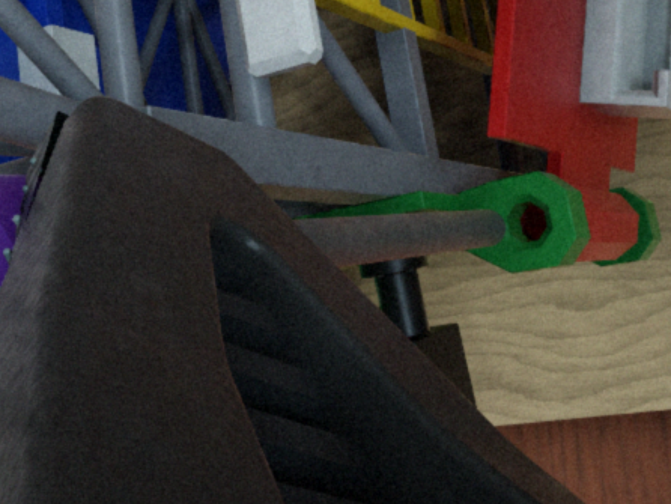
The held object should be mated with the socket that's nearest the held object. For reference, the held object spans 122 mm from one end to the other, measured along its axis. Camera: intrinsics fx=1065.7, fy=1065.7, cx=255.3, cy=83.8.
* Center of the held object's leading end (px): [499, 226]
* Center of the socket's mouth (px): [524, 222]
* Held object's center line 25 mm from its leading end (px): [444, 231]
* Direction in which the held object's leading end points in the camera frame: [0.52, 0.08, 0.85]
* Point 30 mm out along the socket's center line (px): [461, 218]
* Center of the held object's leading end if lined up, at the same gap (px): [518, 221]
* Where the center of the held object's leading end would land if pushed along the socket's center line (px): [505, 226]

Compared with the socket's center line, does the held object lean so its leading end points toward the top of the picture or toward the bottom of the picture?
Up

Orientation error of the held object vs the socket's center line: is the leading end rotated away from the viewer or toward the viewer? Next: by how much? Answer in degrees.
0°

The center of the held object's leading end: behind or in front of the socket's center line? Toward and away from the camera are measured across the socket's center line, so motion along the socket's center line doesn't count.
Behind

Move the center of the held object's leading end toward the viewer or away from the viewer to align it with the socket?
Toward

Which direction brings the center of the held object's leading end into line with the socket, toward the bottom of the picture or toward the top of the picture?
Up
